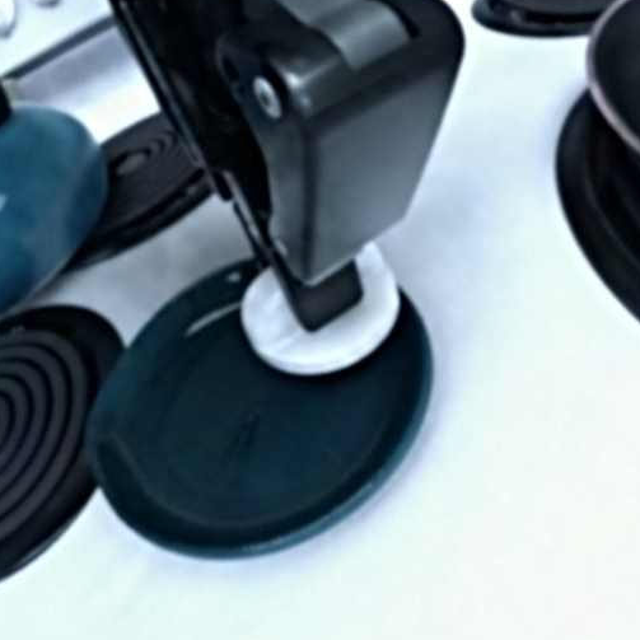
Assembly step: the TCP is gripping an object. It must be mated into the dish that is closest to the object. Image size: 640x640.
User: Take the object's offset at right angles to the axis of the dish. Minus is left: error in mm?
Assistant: 35 mm
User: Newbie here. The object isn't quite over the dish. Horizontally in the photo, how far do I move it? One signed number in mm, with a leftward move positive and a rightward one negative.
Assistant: +35 mm
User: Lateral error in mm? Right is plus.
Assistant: 35 mm
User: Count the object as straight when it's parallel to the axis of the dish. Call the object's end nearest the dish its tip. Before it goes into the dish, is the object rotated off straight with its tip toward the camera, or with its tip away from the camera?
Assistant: It's rotated with its tip away from the camera.
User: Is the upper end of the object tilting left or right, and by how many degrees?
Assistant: Right, 4 degrees
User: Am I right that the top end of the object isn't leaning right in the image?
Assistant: No
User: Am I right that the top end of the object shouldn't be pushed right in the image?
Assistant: Yes
